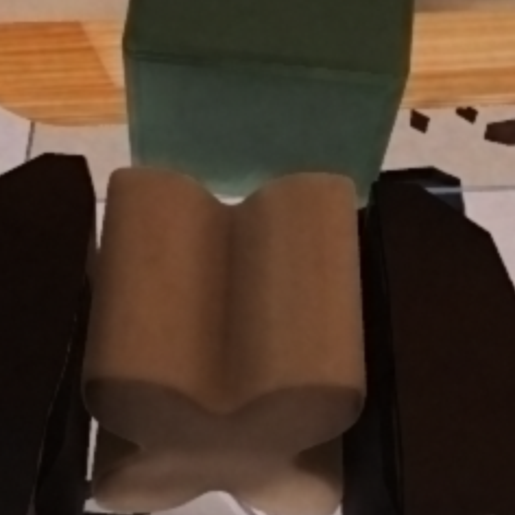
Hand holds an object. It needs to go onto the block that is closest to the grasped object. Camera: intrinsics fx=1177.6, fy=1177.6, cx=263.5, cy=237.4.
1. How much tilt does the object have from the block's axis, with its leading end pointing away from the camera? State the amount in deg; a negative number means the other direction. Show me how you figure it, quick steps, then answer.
If it were straight, the object would be seen about 64° from end-on
It's seen about 50° from end-on
Its tail end leans 64 - 50 = 14° closer to the camera, so its leading end points farther from the camera
Answer: +14

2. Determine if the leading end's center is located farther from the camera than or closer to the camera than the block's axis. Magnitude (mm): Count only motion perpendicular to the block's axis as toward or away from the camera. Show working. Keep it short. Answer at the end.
Leading end at (228, 246), block at (255, 141)
Gap along the axis ≈ 13.2 mm
Pushed straight on, it lands at (241, 139)
Its miss has a component of 1.0 px closer to the camera
Scale that way ≈ 4.78 px/mm
Offset = 1.0 / 4.78 = 0.2 mm
Answer: closer, 0.2 mm

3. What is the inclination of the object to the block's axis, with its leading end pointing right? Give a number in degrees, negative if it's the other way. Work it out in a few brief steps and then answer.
Leading end at (228, 246)
20 mm back along its center line: (221, 408)
If it were straight, that would be at (207, 429)
The difference has a component of 12.1 px right
At about 10.49 px/mm, that's 12.1 / 10.49 = 1.2 mm
Its tail end leans asin(1.2 / 20) = 3° that way, so its leading end points left
Answer: -3

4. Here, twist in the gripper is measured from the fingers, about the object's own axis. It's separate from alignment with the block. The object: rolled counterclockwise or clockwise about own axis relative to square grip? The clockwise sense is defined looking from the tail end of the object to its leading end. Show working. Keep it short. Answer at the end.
Across its leading end, its midline runs from (111, 240) to (344, 251)
Square in the fingers, that would run from (111, 238) to (344, 253)
So it's rolled about 2° counterclockwise
Answer: counterclockwise

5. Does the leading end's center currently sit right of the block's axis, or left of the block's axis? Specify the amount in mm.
left, 1.6 mm

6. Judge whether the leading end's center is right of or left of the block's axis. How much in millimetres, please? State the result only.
left, 1.6 mm

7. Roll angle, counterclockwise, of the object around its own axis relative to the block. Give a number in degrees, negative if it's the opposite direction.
+1

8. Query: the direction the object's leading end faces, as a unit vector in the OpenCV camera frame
[0.01, -0.76, 0.65]

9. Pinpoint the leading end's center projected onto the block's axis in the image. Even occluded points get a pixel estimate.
(243, 248)
